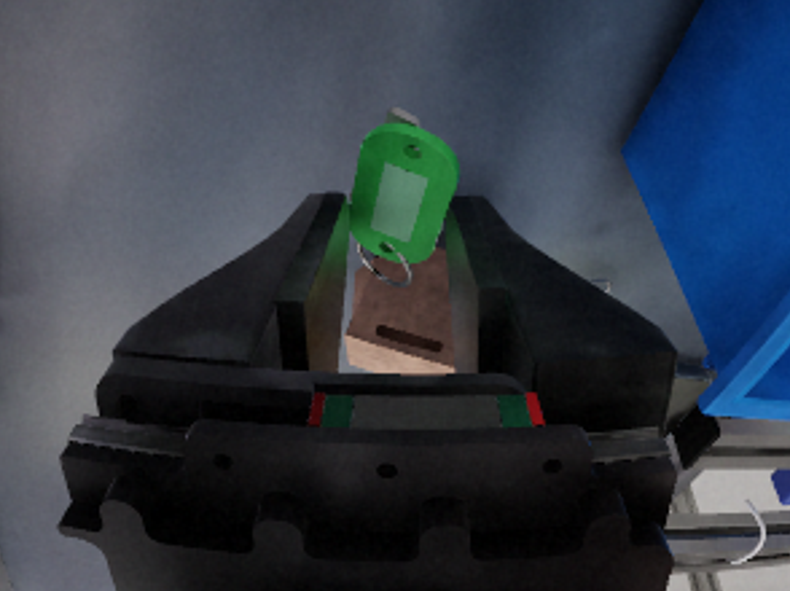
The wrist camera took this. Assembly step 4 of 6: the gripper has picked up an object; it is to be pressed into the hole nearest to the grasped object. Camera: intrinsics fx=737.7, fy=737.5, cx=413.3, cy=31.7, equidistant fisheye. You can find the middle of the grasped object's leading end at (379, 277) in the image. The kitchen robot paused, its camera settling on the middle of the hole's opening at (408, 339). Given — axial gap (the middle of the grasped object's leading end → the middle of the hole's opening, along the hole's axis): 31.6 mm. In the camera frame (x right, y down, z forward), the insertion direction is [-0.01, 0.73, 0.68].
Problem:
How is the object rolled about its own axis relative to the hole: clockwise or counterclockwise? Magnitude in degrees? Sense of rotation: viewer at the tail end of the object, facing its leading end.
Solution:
clockwise, 20 degrees

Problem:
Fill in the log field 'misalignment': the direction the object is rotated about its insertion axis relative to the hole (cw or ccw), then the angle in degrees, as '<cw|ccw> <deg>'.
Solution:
cw 20

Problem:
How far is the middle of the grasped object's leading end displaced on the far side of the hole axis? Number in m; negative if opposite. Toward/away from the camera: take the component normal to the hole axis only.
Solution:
0.0046

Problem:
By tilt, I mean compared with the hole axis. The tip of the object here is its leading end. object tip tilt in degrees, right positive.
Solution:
-7

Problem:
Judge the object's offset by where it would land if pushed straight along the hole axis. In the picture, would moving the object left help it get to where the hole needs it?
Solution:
No

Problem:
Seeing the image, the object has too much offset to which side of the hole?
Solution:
The left

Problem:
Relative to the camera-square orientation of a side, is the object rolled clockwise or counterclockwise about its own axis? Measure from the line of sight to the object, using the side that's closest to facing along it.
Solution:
clockwise

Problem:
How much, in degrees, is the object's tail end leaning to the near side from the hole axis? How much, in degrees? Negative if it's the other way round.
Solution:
-1

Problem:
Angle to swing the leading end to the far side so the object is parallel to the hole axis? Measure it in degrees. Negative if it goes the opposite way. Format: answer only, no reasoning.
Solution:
1
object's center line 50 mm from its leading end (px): (404, 162)
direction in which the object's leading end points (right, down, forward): [-0.14, 0.74, 0.65]
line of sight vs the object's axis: 30 degrees
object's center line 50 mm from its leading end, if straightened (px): (374, 166)
